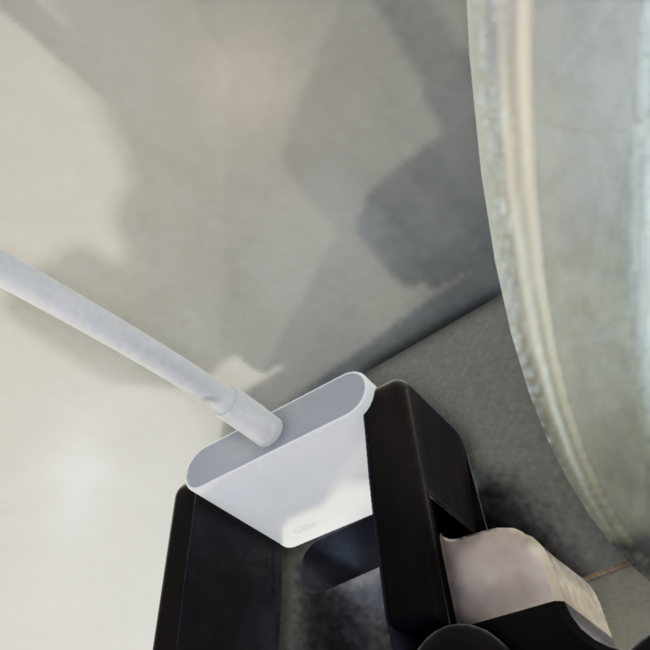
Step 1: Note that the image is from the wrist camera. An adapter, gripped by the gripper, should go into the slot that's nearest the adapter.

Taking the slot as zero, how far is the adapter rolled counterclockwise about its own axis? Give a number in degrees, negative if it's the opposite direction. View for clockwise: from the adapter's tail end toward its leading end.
-2.0
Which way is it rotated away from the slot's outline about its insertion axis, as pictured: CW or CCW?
CW
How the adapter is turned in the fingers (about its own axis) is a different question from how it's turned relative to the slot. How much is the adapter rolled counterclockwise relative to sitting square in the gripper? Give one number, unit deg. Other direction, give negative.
0.8
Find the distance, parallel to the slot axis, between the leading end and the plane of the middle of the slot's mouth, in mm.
4.1 mm
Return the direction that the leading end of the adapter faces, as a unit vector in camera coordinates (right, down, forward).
[0.58, 0.59, 0.56]
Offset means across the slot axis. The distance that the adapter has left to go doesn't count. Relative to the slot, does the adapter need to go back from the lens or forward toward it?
Forward toward the lens, 6.4 mm.
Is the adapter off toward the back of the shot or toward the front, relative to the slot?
Toward the back
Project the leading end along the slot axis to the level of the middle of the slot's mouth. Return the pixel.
[370, 508]
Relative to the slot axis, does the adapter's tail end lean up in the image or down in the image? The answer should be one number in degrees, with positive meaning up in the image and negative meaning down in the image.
1.7
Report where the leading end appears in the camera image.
[358, 499]
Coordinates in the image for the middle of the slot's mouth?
[384, 535]
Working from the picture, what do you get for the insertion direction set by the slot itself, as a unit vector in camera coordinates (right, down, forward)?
[0.60, 0.57, 0.56]
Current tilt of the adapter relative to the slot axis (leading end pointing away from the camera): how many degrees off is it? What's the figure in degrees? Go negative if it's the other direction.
0.7
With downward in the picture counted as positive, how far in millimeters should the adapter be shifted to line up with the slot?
+2.6 mm
